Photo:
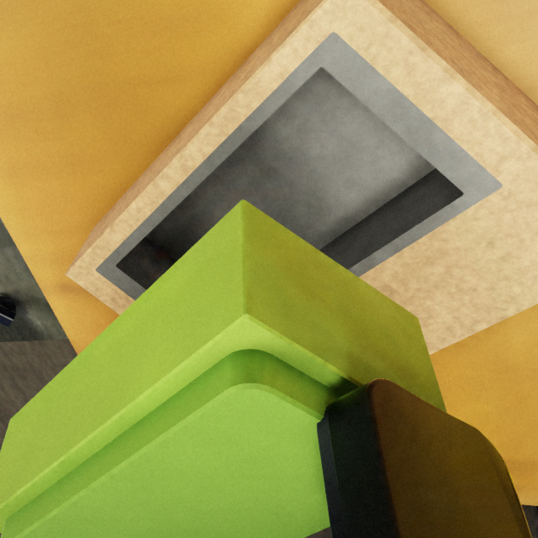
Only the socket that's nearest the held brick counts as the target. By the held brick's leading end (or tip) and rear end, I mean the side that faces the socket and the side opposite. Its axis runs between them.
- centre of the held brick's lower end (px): [186, 375]
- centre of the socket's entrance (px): [263, 235]
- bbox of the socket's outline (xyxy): [114, 66, 466, 349]
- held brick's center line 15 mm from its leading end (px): [180, 462]
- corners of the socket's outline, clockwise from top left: [114, 266], [320, 66], [466, 193], [224, 349]
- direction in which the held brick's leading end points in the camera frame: [0.12, -0.65, 0.75]
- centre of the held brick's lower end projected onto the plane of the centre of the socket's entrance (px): [236, 228]

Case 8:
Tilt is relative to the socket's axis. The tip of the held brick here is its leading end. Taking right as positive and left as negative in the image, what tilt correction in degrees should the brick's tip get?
12°

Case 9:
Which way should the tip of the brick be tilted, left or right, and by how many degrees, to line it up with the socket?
Right, 12 degrees

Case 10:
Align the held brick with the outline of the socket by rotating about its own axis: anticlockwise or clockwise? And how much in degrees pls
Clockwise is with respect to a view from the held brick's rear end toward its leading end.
0°

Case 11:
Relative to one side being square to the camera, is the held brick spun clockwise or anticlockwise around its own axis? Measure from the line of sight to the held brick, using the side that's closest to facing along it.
clockwise
